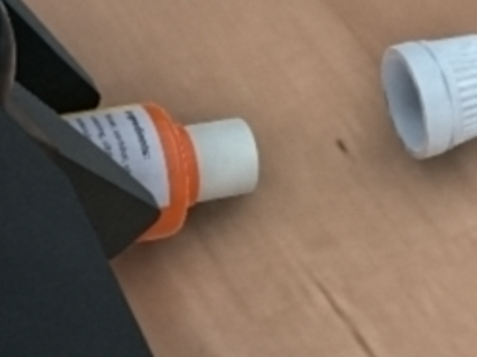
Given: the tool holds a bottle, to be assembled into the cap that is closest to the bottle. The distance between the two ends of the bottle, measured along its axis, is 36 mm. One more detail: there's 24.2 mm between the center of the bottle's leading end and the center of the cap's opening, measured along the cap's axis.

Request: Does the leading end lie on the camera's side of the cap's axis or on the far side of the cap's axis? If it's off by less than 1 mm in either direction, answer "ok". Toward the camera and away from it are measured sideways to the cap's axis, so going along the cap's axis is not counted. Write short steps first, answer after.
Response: Leading end at [243, 155], cap at [404, 103]
Gap along the axis ≈ 24.2 mm
Pushed straight in, it lands at [398, 112]
Its miss has a component of 7.3 px away from the camera
Scale that way ≈ 2.11 px/mm
Offset = 7.3 / 2.11 = 3.5 mm
Answer: far side

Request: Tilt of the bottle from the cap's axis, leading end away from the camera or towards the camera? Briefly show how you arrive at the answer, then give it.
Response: If it were straight, the bottle would be seen about 78° from end-on
It's seen about 69° from end-on
Its back end leans 78 - 69 = 9° towards the camera, so its leading end points away from the camera
Answer: away

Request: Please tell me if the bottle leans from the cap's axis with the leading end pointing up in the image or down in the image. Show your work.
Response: Leading end at [243, 155]
10 mm back along its center line: [176, 166]
If it were straight, that would be at [175, 174]
The difference has a component of 7.2 px up in the image
At about 7.12 px/mm, that's 7.2 / 7.12 = 1.0 mm
Its back end leans asin(1.0 / 10) = 6° that way, so its leading end points down in the image
Answer: down

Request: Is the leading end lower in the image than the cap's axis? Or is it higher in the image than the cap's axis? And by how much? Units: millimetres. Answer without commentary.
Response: lower, 1.0 mm
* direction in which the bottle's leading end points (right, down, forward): [0.85, -0.15, 0.51]
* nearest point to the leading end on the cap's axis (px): [246, 146]
